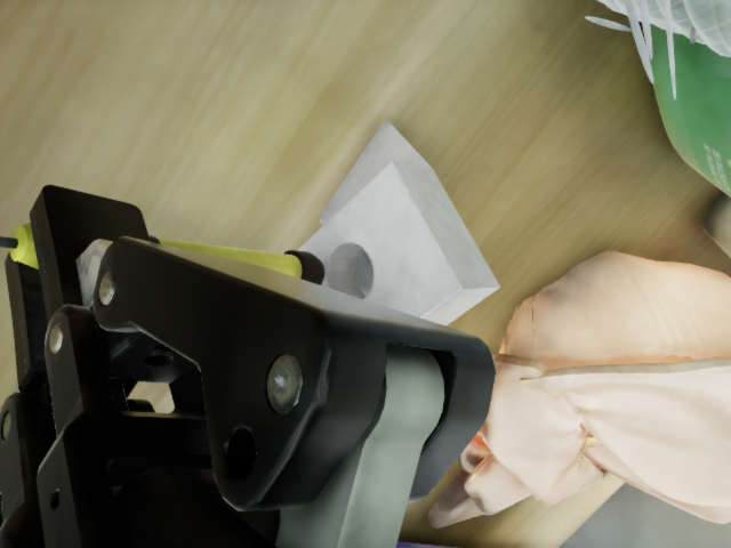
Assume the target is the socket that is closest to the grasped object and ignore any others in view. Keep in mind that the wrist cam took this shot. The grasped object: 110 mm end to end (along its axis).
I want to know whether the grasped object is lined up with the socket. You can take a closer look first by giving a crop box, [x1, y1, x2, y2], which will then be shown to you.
[230, 170, 430, 370]
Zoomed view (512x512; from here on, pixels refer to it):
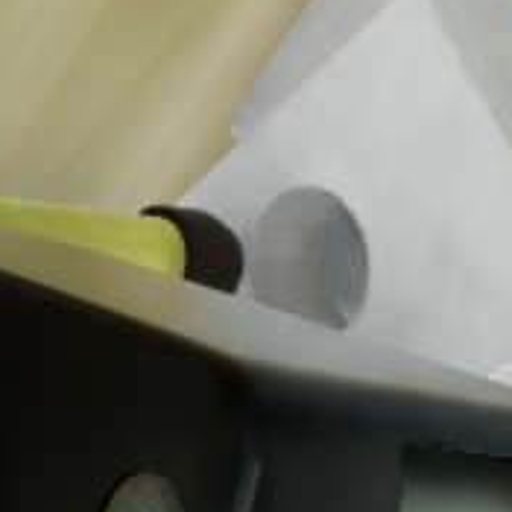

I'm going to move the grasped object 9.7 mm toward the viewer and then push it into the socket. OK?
Not yet. Tilt the grasped object's back end 6.5° toward the bottom of the picture and 2.2° away from the viewer, pivoting on its leading end. Then make that move, and slide it straight in.
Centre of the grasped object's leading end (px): (210, 264)
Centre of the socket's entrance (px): (307, 265)
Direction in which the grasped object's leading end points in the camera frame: [0.60, 0.10, 0.79]
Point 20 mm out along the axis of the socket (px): (184, 266)
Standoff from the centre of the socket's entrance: 5.8 mm
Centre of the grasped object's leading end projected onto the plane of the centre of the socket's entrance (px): (245, 263)
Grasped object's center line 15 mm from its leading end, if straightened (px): (114, 265)
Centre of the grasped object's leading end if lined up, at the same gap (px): (273, 265)
